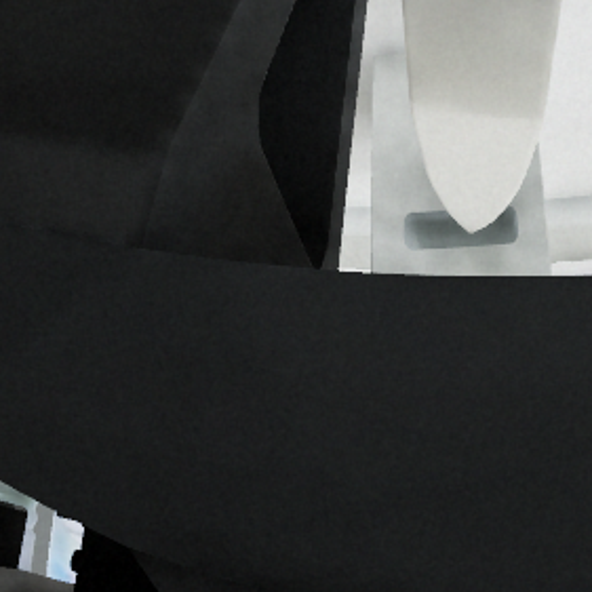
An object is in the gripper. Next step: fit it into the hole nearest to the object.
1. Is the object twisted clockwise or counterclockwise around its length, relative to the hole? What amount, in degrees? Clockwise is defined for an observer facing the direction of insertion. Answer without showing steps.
Clockwise, 14°
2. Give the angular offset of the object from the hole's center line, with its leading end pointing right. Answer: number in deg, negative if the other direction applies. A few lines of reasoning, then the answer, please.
Leading end at [471, 226]
50 mm back along its center line: [476, 137]
If it were straight, that would be at [451, 142]
The difference has a component of 25.6 px right
At about 5.16 px/mm, that's 25.6 / 5.16 = 5.0 mm
Its back end leans asin(5.0 / 50) = 6° that way, so its leading end points left
Final answer: -6
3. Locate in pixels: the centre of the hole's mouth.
[460, 228]
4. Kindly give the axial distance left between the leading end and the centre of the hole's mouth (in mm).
0.2 mm
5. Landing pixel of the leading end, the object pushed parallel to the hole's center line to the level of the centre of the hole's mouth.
[471, 227]
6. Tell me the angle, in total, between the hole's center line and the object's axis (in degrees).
6°
